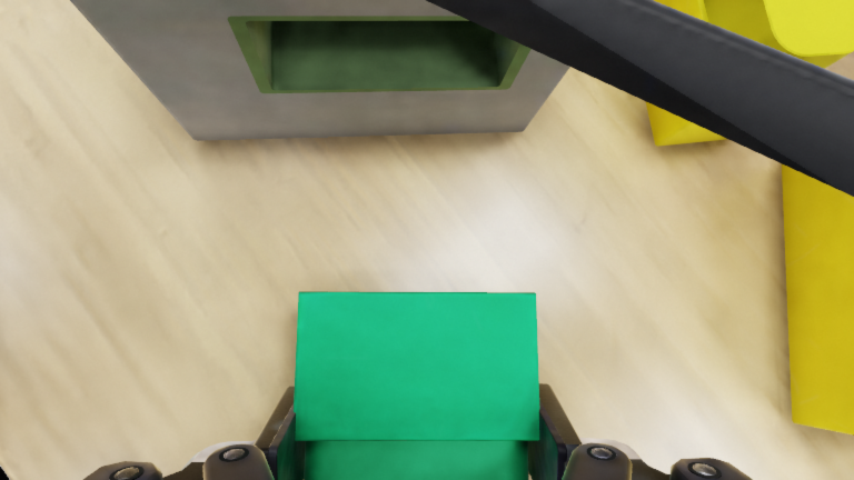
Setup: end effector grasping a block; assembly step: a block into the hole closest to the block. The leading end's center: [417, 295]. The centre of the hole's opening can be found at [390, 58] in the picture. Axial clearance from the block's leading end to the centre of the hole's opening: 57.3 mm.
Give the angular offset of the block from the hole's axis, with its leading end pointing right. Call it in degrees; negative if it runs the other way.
4
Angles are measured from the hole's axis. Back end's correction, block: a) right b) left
a
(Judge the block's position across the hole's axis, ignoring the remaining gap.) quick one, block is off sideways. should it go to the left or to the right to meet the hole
to the left
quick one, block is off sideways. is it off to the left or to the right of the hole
to the right
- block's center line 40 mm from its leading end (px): [416, 438]
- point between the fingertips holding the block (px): [417, 414]
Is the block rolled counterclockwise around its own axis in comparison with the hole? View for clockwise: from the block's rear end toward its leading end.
yes
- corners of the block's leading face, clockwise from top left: [297, 291], [536, 292], [514, 298], [319, 298]
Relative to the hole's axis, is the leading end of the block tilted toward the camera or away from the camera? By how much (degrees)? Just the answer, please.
toward, 1°
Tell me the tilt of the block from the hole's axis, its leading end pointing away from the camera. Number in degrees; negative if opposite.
-1
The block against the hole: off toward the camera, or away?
away
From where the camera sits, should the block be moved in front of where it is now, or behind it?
in front
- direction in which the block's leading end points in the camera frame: [0.00, -0.99, 0.17]
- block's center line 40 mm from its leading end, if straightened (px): [427, 438]
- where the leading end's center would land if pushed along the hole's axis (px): [405, 113]
